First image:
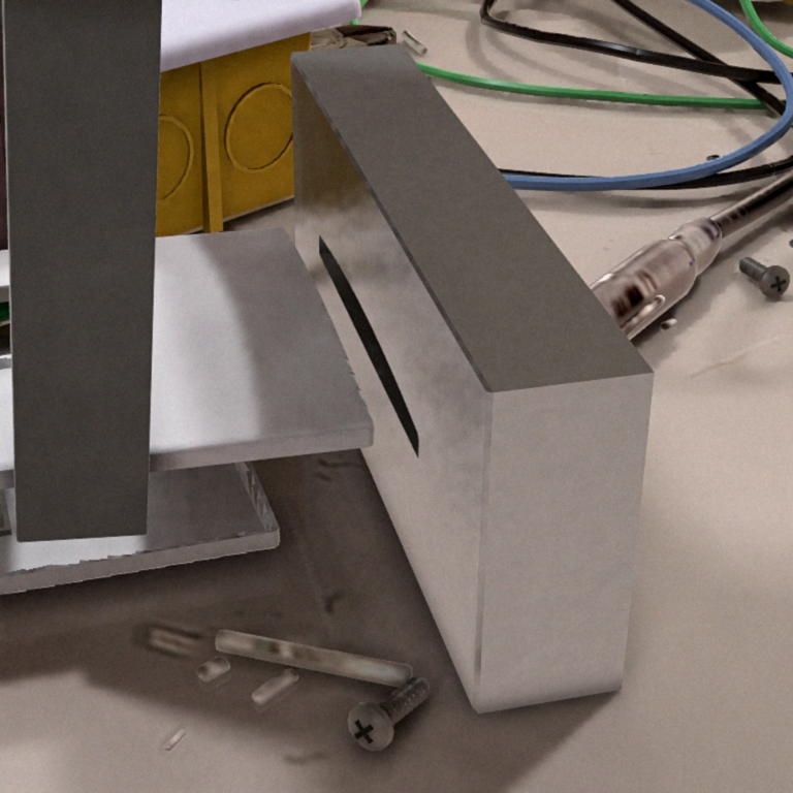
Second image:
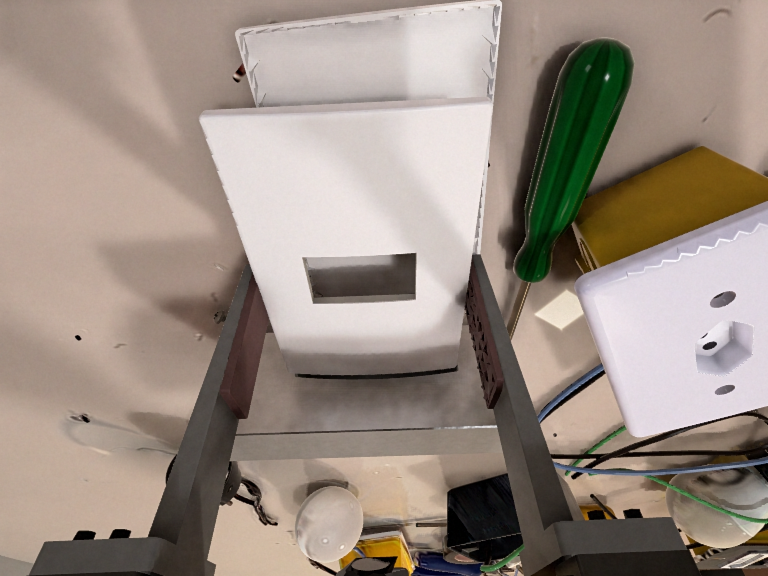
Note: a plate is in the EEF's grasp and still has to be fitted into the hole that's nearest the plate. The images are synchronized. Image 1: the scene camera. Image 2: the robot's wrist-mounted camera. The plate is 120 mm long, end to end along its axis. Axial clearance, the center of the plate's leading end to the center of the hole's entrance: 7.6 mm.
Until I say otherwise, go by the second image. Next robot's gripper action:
Shift the plate 1.9 mm right and 3.7 mm farther from the camera. Then push it straight in.
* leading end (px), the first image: (325, 318)
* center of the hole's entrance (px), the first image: (363, 328)
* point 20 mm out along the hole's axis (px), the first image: (259, 340)
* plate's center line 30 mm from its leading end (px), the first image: (164, 333)
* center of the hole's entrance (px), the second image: (376, 372)
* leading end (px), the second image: (372, 369)
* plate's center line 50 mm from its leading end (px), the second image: (364, 294)
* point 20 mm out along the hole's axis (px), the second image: (373, 346)
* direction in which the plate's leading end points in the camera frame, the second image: [0.04, 0.73, 0.68]
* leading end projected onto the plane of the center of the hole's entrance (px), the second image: (373, 379)
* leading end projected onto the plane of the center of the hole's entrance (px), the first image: (365, 313)
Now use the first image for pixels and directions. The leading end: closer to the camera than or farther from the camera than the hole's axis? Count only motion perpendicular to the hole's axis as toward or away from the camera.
closer
